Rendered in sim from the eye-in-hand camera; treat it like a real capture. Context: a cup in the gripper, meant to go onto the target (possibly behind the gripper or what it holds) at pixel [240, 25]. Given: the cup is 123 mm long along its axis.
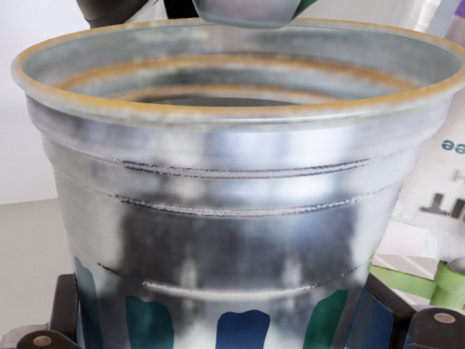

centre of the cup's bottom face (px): (226, 46)
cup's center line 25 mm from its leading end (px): (219, 153)
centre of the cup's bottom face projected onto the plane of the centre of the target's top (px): (231, 19)
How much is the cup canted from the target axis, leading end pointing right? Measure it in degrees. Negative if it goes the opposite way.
-6
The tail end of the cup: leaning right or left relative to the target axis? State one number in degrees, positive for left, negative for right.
-6
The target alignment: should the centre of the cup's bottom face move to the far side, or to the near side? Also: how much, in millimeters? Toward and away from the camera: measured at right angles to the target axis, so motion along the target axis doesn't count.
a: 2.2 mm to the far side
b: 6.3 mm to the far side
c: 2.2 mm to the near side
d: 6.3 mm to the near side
d
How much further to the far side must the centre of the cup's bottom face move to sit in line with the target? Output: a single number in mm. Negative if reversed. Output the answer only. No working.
-6.3
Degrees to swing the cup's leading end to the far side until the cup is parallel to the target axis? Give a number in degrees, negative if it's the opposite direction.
0
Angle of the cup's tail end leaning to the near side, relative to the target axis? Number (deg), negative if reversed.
0
